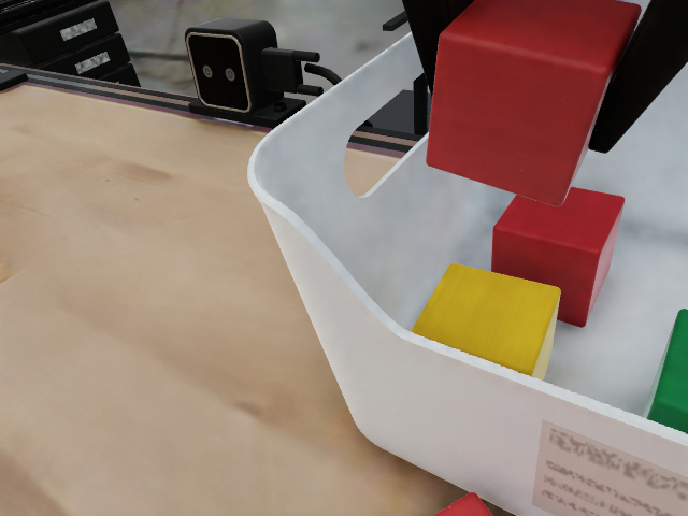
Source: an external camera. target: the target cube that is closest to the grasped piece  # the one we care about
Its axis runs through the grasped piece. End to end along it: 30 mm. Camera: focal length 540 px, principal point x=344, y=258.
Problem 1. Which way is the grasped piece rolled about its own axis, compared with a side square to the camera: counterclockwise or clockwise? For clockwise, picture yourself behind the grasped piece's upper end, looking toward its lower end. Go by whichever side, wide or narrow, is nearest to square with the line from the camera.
Clockwise

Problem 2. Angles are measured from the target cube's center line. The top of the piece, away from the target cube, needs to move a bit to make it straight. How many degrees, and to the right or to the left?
8° to the left

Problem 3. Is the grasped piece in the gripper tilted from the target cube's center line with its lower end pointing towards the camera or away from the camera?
Away

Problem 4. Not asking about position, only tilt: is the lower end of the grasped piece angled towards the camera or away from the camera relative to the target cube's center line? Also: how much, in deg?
Away, 6 degrees

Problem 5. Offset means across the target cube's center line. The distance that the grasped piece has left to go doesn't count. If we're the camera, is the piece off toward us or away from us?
away from us

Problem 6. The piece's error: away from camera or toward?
Away from the camera.

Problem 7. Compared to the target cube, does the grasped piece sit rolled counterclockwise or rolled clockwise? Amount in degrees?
Clockwise, 2 degrees

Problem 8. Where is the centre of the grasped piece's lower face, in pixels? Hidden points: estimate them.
x=511, y=150

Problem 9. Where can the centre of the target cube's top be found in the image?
x=486, y=309

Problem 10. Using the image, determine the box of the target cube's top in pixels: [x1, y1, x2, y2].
[405, 259, 563, 373]

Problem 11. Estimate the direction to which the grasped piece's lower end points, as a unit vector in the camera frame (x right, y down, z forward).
[0.02, 0.68, 0.73]

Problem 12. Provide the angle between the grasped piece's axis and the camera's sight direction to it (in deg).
56 degrees

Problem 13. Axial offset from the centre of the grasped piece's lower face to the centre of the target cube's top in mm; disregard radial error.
36.2 mm

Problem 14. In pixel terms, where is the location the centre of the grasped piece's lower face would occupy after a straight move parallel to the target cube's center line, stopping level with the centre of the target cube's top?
x=503, y=270

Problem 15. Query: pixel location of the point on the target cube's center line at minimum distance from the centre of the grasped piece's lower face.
x=491, y=186
